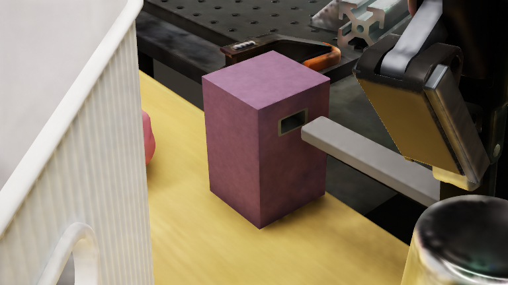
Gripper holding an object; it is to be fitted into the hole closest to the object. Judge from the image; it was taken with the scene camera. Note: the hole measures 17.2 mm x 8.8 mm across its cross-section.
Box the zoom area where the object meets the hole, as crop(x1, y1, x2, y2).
crop(250, 50, 400, 200)
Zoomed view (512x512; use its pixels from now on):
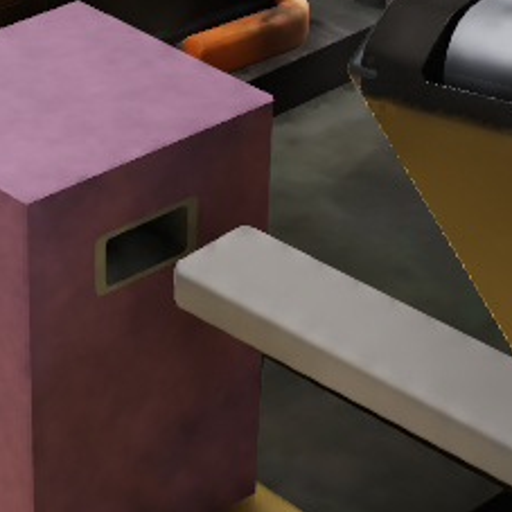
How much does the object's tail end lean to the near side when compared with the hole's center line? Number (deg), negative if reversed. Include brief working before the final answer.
If it were straight, the object would be seen about 52° from end-on
It's seen about 57° from end-on
Its tail end leans 57 - 52 = 5° to the far side, so its leading end points to the near side
Answer: -5
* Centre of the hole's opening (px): (147, 245)
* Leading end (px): (203, 261)
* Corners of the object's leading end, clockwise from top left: (169, 264), (237, 219), (237, 259), (170, 304)
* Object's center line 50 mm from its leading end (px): (468, 400)
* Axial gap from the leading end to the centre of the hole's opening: 10.4 mm
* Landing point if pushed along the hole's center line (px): (158, 235)
